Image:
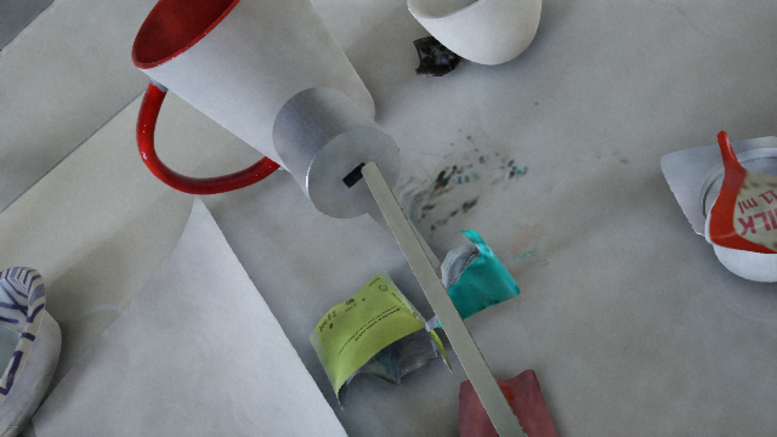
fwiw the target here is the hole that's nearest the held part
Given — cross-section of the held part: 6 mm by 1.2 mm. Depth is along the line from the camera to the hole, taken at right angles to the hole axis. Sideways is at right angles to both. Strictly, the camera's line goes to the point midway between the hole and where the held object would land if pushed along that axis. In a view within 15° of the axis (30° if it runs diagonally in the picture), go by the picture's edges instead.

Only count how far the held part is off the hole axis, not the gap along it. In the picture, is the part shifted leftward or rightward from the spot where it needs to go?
It's shifted rightward.
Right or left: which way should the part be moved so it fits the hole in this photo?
left
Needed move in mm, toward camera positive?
-2 mm
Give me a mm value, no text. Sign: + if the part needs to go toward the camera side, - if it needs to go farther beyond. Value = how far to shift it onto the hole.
-2
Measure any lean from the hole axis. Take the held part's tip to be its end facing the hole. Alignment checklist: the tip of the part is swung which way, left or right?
right
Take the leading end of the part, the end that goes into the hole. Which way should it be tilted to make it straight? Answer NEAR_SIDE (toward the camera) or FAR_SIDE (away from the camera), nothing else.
FAR_SIDE
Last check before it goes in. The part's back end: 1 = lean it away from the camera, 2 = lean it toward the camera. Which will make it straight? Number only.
2
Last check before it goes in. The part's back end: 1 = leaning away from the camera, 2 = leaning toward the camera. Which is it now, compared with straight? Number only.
1
